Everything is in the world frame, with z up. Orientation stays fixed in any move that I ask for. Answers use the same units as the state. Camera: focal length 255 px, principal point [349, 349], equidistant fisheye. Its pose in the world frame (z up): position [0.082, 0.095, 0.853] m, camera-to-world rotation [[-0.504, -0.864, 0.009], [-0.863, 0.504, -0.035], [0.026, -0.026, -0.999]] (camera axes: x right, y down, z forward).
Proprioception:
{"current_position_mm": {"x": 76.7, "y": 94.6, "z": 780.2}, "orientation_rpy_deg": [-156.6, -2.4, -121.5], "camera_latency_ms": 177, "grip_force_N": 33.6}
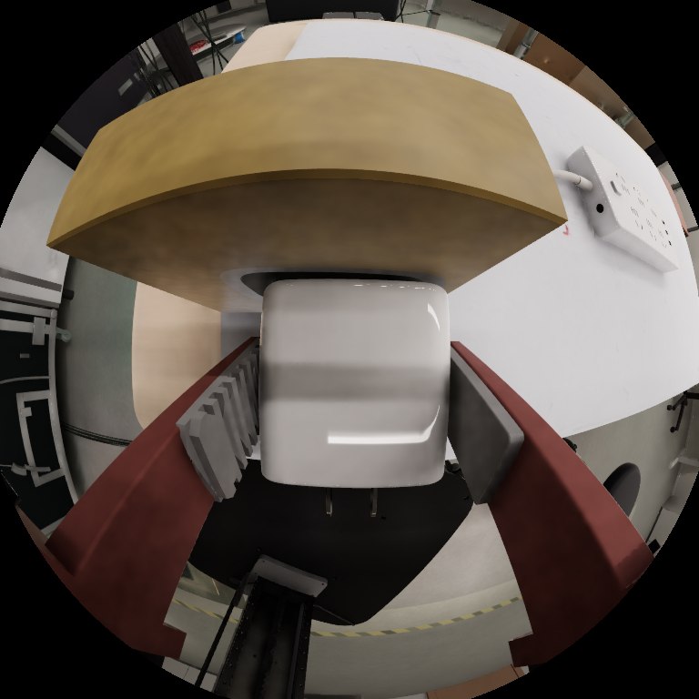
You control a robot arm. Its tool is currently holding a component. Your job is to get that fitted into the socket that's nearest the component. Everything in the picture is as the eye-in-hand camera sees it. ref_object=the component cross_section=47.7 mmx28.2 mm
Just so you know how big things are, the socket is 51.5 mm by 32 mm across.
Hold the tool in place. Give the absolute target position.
{"x": 76.7, "y": 94.6, "z": 780.2}
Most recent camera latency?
177 ms
